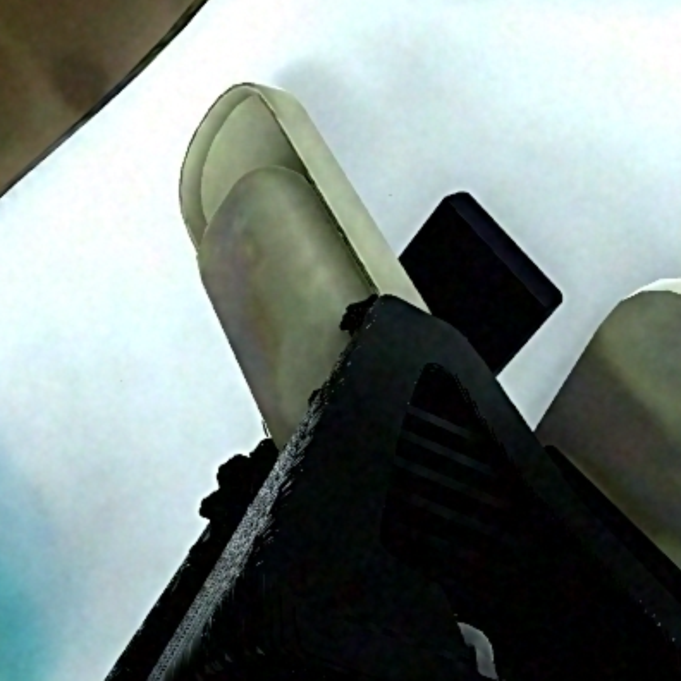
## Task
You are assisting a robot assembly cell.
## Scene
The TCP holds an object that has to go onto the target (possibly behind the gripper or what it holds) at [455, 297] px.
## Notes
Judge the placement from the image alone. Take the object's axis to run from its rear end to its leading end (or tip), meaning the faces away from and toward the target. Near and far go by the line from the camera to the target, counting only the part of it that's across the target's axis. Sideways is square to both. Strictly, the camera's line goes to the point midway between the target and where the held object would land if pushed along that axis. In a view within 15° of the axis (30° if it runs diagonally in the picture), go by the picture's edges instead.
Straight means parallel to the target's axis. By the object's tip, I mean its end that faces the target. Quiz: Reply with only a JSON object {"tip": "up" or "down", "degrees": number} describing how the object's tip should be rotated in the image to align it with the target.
{"tip": "up", "degrees": 15.5}
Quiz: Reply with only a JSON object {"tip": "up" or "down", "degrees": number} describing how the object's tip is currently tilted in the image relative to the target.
{"tip": "down", "degrees": 15.5}
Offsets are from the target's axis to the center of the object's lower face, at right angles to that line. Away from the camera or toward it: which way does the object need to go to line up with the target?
toward
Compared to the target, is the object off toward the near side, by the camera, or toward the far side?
Toward the far side, 8.0 mm.
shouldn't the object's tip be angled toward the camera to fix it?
no
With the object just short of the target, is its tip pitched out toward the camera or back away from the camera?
Out toward the camera
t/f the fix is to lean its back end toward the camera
true
